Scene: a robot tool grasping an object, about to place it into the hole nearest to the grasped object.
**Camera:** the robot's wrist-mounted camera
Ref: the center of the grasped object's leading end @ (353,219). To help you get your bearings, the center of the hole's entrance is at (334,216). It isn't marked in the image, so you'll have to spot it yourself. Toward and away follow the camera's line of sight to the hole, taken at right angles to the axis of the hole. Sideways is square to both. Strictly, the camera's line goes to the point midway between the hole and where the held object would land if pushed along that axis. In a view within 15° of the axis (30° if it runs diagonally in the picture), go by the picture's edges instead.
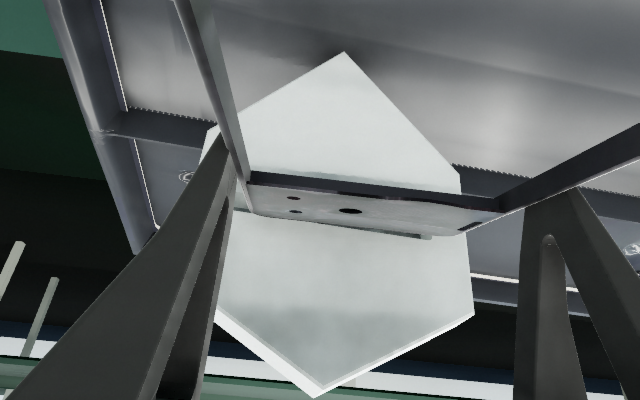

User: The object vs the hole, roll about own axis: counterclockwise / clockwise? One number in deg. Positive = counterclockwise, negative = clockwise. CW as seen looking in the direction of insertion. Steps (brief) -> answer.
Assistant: Across its leading end, its midline runs from (260,209) to (444,229)
Matched to the hole, that would run from (261,207) to (444,230)
So it's rolled about 1° counterclockwise
Final answer: 1

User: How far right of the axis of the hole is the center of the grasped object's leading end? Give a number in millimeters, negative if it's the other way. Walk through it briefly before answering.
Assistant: Leading end at (353,219), hole at (334,216)
Gap along the axis ≈ 3.9 mm
Pushed straight in, it lands at (351,224)
Its miss has a component of 18.7 px right
Scale that way ≈ 2.58 px/mm
Offset = 18.7 / 2.58 = 7.2 mm
Final answer: 7.2

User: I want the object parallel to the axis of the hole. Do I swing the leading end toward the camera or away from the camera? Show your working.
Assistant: If it were straight, the object would be seen about 32° from end-on
It's seen about 14° from end-on
Its tail end leans 32 - 14 = 18° toward the camera, so its leading end points away from the camera
Final answer: toward
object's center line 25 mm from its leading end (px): (364,205)
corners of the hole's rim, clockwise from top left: (232,191), (431,222), (432,241), (228,209)
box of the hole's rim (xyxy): [228, 191, 432, 241]
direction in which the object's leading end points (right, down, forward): [-0.08, 0.23, 0.97]
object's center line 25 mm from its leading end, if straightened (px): (372,183)
